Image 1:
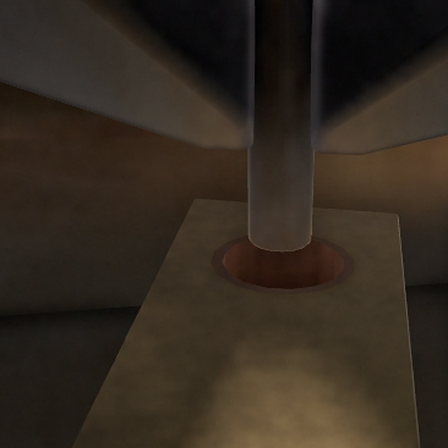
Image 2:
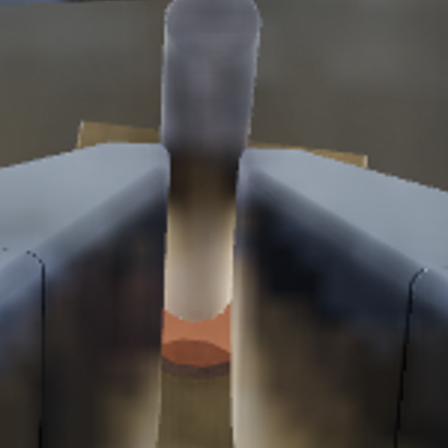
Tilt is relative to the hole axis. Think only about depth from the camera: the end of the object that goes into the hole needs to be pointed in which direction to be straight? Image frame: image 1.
Away from the camera
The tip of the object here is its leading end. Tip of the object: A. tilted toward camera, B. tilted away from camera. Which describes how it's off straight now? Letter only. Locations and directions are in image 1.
A
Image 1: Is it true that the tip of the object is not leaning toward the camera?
No
